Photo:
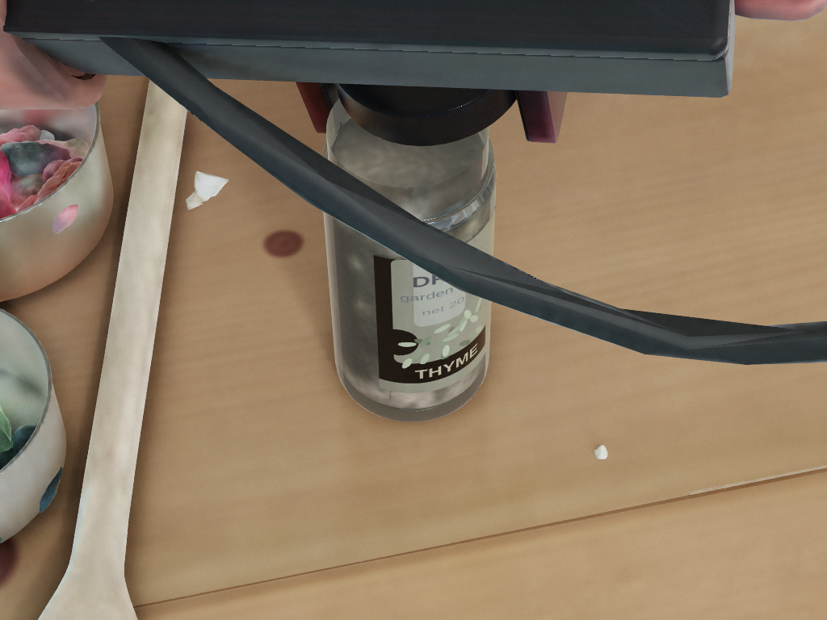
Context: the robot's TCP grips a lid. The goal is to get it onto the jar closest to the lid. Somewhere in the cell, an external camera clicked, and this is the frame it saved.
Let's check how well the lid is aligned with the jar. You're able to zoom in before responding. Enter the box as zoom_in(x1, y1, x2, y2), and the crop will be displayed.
zoom_in(200, 0, 600, 400)
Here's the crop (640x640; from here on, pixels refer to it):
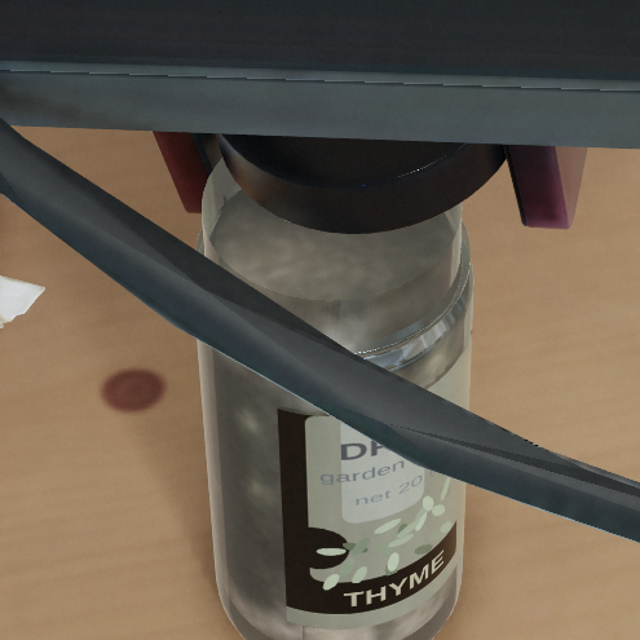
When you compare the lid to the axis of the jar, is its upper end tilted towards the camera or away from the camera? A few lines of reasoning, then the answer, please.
If it were straight, the lid would be seen about 46° from end-on
It's seen about 39° from end-on
Its upper end leans 46 - 39 = 7° towards the camera, so its leading end points away from the camera
Answer: Towards
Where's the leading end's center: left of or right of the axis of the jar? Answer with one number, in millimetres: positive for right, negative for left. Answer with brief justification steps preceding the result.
Leading end at (371, 106), jar at (331, 204)
Gap along the axis ≈ 5.8 mm
Pushed straight on, it lands at (371, 137)
Its miss has a component of 40.6 px right
Scale that way ≈ 7.25 px/mm
Offset = 40.6 / 7.25 = 5.6 mm
Answer: 5.6
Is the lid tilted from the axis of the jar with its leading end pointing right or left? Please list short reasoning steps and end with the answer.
Leading end at (371, 106)
10 mm back along its center line: (360, 60)
If it were straight, that would be at (371, 52)
The difference has a component of 10.7 px left
At about 7.42 px/mm, that's 10.7 / 7.42 = 1.4 mm
Its upper end leans asin(1.4 / 10) = 8° that way, so its leading end points right
Answer: Right
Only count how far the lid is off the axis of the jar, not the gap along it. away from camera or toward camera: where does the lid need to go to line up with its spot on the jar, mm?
toward camera, 12.9 mm
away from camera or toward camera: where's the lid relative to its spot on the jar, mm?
away from camera, 12.9 mm
